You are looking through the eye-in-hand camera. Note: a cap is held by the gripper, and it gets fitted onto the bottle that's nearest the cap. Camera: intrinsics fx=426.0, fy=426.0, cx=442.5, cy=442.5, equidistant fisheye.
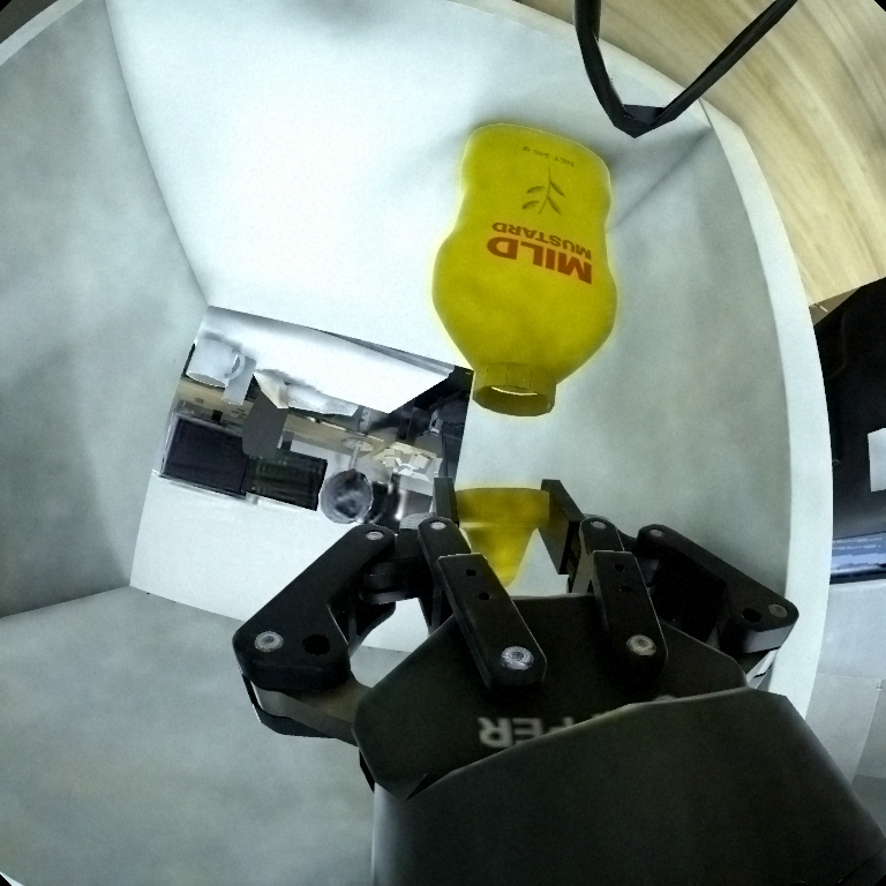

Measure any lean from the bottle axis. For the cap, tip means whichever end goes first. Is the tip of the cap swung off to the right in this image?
No.
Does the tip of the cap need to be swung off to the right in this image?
Yes.
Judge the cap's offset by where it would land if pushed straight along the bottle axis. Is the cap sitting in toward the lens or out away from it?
out
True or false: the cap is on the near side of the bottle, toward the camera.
False
